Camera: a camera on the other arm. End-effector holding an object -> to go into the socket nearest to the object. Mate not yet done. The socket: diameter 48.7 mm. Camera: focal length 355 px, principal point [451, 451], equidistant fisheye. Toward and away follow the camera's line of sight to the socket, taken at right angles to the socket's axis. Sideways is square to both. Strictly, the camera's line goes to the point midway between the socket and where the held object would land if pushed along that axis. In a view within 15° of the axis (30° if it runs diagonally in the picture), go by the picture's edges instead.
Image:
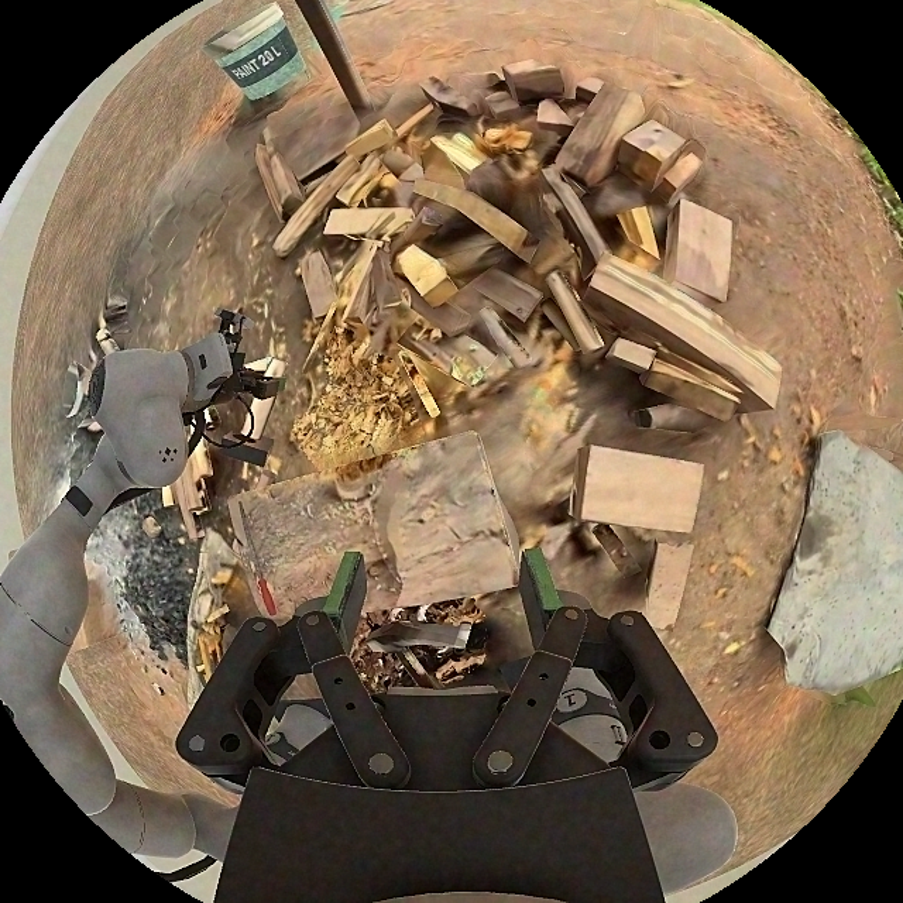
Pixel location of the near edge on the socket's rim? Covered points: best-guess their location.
[243, 441]

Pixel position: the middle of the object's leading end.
[250, 435]

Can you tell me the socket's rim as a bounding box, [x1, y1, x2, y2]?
[232, 434, 256, 443]

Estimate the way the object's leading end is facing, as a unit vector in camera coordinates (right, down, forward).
[-0.38, 0.92, -0.01]

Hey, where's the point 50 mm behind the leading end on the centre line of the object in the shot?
[259, 410]

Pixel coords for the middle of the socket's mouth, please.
[244, 438]

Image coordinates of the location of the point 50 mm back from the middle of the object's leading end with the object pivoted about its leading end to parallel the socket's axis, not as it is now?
[257, 410]

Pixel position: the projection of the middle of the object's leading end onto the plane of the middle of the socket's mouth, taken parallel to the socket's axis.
[249, 441]

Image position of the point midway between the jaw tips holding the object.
[275, 380]

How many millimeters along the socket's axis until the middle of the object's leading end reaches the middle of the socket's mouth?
Hard to tell at this size: about 0 to 45 mm. A closer look would settle it.

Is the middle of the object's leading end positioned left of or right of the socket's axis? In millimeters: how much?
Can't tell exactly from this view: somewhere between 8 mm right and 20 mm right. A closer look or another angle would help.

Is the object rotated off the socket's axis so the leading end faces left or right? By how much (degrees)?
Left, 4.7°

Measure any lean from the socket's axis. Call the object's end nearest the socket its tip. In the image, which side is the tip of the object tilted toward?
Left
